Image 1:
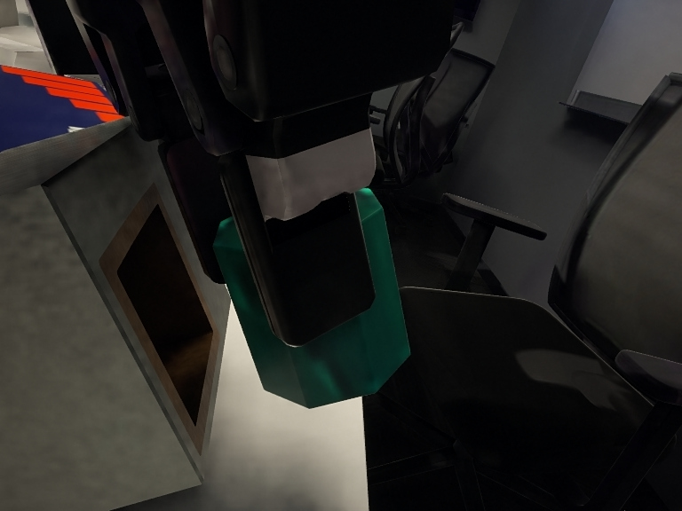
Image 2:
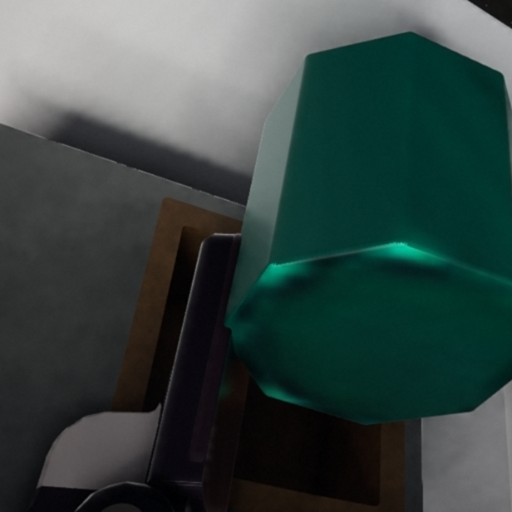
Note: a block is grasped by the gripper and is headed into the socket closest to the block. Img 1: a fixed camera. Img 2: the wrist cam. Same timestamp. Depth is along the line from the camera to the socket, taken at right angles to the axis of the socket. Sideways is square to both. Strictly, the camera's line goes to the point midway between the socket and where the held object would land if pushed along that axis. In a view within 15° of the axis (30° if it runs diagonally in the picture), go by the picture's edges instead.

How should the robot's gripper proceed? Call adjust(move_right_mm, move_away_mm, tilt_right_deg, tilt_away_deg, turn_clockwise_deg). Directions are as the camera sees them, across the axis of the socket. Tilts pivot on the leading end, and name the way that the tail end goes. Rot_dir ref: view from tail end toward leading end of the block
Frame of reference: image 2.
adjust(0.3, -4.3, 1, -1, -3)
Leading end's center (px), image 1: (241, 306)
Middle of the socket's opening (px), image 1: (175, 307)
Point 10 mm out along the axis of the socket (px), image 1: (214, 296)
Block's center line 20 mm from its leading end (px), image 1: (320, 286)
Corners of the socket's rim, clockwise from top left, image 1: (157, 203), (213, 331), (195, 428), (114, 268)
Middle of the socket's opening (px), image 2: (275, 360)
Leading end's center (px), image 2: (328, 297)
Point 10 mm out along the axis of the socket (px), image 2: (300, 331)
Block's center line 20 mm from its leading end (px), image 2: (390, 225)
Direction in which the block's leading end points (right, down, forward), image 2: [-0.46, 0.58, 0.67]
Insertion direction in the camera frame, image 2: [-0.46, 0.57, 0.69]
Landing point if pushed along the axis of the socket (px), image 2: (288, 343)
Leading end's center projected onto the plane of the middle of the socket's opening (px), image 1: (179, 324)
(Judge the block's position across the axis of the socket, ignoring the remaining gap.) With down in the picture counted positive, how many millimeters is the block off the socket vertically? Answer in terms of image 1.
4 mm
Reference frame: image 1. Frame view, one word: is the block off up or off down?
down
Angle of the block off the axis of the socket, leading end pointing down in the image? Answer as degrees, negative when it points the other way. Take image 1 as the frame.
-1
